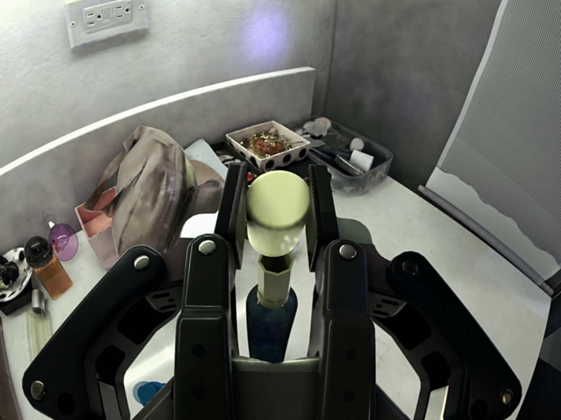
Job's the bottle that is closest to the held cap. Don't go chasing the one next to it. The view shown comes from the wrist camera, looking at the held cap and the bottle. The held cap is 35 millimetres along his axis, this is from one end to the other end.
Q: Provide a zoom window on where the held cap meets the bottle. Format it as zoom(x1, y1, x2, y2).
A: zoom(180, 110, 380, 310)
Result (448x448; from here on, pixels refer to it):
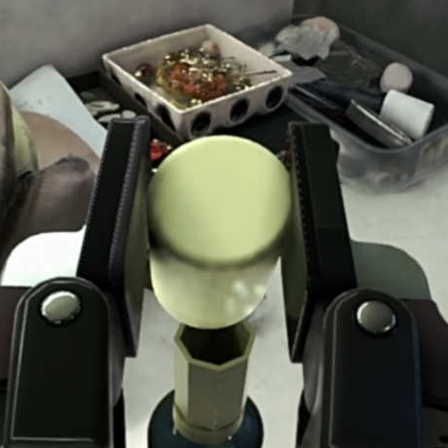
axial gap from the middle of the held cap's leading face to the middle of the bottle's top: 28.3 mm

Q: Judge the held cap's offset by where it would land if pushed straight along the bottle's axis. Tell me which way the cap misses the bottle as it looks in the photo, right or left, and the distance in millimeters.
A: Left, 2.0 millimeters

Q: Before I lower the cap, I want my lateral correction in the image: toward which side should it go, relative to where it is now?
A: The right.
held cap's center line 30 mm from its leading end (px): (215, 211)
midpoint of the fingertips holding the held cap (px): (218, 158)
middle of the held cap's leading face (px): (210, 274)

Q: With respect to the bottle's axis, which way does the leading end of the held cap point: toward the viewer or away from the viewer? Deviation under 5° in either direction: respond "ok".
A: away

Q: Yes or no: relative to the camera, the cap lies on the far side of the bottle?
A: No

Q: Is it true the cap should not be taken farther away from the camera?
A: No
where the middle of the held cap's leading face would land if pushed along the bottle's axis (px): (206, 351)
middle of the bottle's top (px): (215, 336)
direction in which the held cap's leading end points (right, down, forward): [-0.05, 0.42, 0.90]
